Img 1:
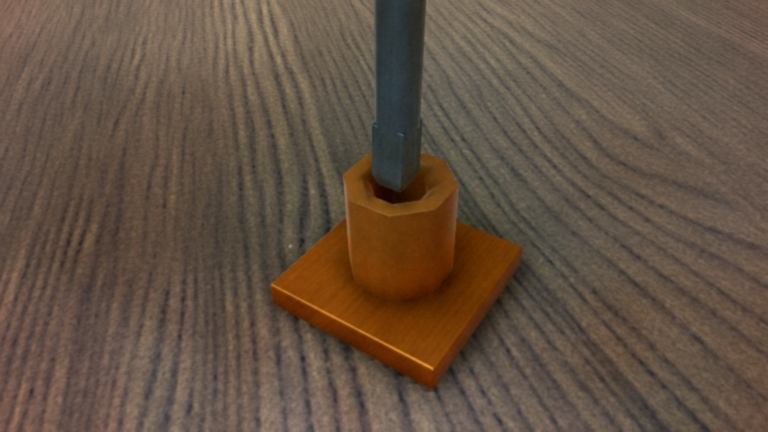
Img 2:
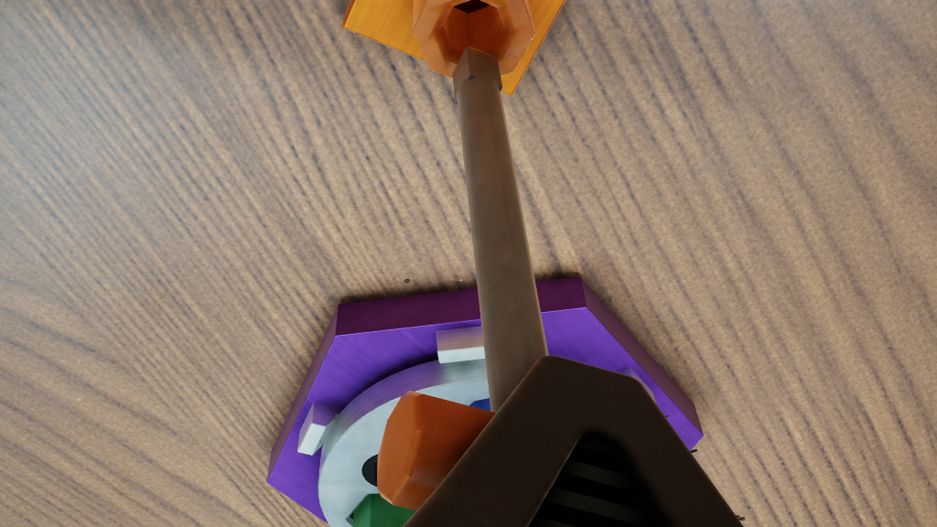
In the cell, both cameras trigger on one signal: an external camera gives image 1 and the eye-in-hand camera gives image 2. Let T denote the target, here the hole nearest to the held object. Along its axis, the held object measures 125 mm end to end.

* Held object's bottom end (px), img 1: [396, 182]
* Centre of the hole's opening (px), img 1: [399, 179]
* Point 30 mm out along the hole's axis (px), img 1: [399, 61]
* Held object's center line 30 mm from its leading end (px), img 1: [398, 59]
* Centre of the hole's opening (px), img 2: [474, 32]
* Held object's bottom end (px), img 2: [474, 61]
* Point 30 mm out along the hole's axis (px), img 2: [481, 97]
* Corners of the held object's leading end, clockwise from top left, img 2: [466, 42], [494, 53], [481, 79], [453, 68]
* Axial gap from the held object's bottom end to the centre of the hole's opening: 3.2 mm
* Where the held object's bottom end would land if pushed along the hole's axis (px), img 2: [473, 54]
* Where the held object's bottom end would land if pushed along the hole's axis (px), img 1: [396, 193]
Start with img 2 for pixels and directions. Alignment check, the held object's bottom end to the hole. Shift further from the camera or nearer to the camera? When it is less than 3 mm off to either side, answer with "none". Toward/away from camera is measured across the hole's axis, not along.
Nearer
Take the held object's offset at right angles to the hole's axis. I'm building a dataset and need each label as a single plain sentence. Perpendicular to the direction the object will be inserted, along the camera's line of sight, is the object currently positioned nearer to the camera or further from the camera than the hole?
It is positioned further from the camera.
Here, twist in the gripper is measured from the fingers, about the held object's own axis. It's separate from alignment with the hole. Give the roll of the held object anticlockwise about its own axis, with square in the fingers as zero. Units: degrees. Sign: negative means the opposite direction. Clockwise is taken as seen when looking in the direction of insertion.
-9
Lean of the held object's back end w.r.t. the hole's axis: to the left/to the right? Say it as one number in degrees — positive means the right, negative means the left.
1
